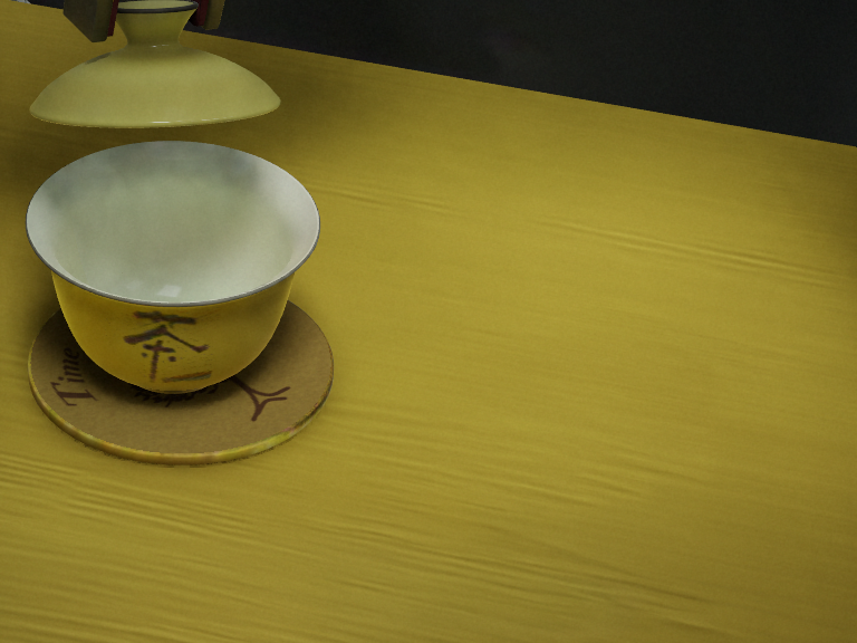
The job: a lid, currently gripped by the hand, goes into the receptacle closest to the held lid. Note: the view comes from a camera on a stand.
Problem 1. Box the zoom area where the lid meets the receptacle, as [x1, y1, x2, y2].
[0, 0, 450, 450]
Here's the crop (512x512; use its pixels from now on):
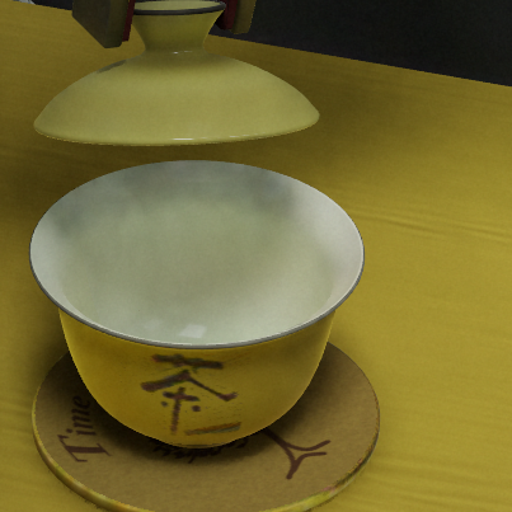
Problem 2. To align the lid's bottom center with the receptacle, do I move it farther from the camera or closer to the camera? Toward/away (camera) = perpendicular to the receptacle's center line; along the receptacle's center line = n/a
closer
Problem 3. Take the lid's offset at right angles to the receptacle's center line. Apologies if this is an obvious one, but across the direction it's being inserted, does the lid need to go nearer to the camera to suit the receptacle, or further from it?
nearer
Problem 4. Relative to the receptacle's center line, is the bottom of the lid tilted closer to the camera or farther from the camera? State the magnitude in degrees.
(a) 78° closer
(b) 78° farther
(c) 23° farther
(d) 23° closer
d
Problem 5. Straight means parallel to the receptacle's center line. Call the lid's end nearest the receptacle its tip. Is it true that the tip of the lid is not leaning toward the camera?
No
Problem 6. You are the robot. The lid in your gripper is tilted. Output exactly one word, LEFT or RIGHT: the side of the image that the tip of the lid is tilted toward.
RIGHT
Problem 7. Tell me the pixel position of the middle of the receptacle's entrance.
(197, 249)
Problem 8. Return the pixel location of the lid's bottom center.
(177, 123)
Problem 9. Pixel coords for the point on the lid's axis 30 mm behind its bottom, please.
(172, 9)
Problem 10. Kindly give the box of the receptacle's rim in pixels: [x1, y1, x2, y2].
[36, 164, 357, 341]
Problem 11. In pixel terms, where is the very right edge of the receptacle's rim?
(358, 250)
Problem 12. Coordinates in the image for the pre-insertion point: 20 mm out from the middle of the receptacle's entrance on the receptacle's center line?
(198, 186)
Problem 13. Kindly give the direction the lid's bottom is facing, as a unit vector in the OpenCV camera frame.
[0.02, 0.97, 0.23]
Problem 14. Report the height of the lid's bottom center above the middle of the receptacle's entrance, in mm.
38 mm
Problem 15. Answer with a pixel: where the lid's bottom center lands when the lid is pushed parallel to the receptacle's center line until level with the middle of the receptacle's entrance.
(177, 242)
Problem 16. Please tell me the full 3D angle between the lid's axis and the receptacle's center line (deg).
23°
